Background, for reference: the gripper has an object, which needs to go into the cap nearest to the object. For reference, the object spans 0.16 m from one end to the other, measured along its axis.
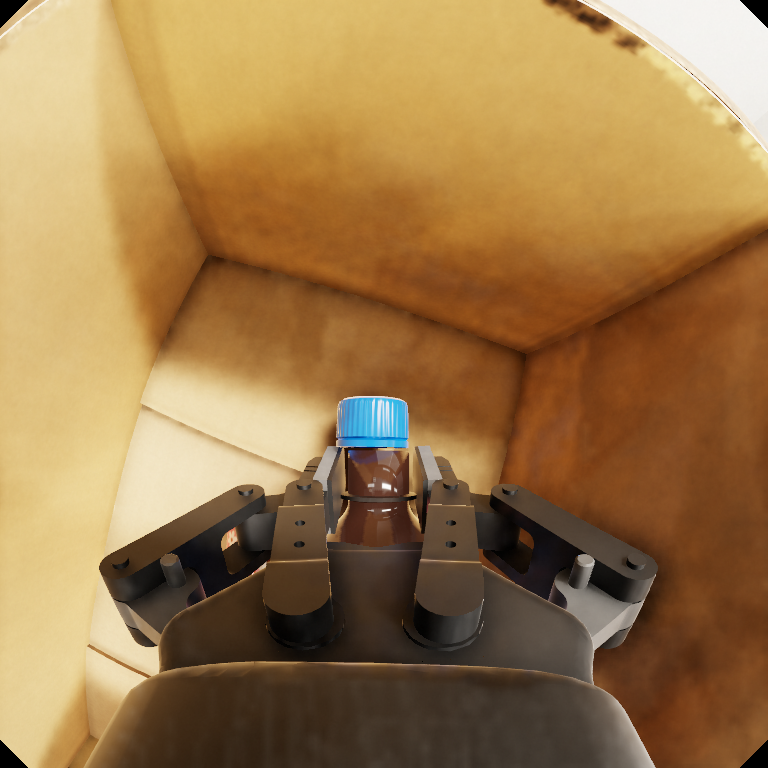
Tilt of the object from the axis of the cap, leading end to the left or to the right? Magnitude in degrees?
0 degrees

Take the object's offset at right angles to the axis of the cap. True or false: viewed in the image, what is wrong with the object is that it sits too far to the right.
True

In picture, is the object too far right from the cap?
Yes
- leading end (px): (378, 450)
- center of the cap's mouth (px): (372, 447)
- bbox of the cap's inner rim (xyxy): [341, 446, 403, 448]
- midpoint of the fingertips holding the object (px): (378, 472)
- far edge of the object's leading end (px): (378, 451)
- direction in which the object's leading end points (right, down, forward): [0.00, -0.98, 0.20]
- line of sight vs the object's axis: 89 degrees
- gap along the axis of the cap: 1.3 mm
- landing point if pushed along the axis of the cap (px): (378, 447)
